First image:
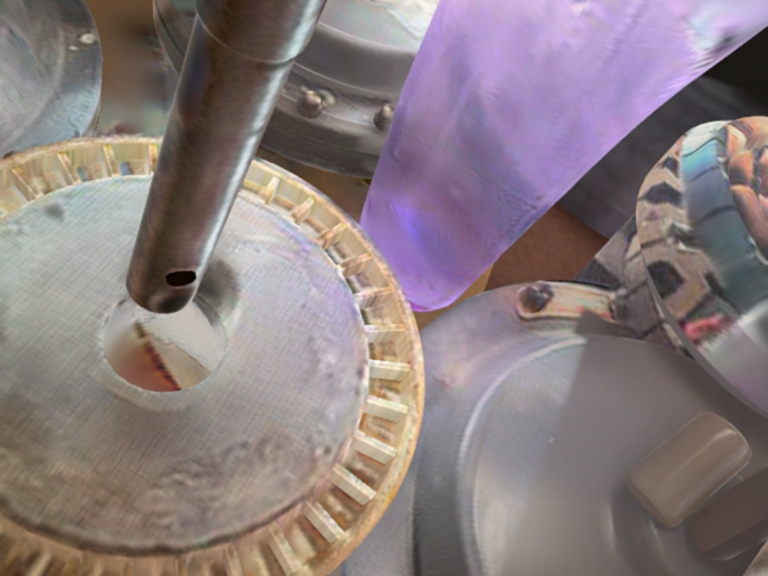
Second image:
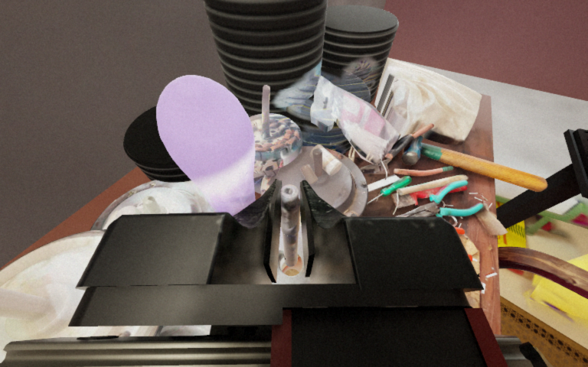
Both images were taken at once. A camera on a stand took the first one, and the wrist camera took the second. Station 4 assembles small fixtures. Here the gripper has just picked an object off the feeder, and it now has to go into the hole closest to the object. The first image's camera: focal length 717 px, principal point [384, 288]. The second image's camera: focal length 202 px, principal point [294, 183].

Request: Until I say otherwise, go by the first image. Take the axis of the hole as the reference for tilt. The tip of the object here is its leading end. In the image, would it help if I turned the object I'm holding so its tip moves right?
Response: Yes
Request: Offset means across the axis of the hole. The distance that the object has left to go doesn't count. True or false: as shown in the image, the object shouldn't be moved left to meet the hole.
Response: True
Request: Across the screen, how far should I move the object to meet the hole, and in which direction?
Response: 2 mm to the right
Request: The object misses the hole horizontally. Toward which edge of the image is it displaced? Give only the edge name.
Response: left
